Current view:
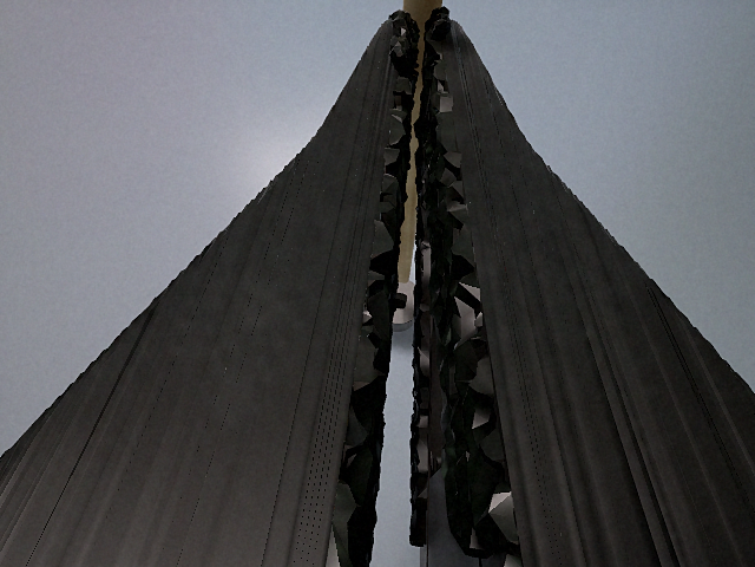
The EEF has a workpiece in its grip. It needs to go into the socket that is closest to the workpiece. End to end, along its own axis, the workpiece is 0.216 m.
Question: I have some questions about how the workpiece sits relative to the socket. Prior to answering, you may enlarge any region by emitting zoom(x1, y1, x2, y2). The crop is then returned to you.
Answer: zoom(330, 210, 450, 330)
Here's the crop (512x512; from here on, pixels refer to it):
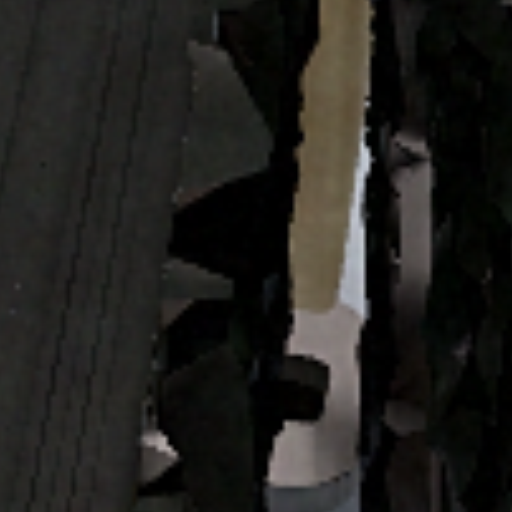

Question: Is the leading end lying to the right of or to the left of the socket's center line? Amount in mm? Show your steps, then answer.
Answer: Leading end at (307, 279), socket at (294, 387)
Gap along the axis ≈ 32.9 mm
Pushed straight in, it lands at (299, 338)
Its miss has a component of 5.7 px to the right
Scale that way ≈ 8.56 px/mm
Offset = 5.7 / 8.56 = 0.7 mm
Final answer: right, 0.7 mm

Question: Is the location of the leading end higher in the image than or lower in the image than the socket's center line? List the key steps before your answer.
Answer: Leading end at (307, 279), socket at (294, 387)
Gap along the axis ≈ 32.9 mm
Pushed straight in, it lands at (299, 338)
Its miss has a component of 49.0 px toward the top of the picture
Scale that way ≈ 8.43 px/mm
Offset = 49.0 / 8.43 = 5.8 mm
Final answer: higher

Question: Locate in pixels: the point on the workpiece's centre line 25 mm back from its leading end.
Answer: (311, 224)

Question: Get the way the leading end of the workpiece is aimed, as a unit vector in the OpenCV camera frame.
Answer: [0.03, 0.19, 0.98]

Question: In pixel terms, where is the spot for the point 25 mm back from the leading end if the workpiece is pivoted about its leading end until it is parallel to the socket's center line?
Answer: (314, 223)
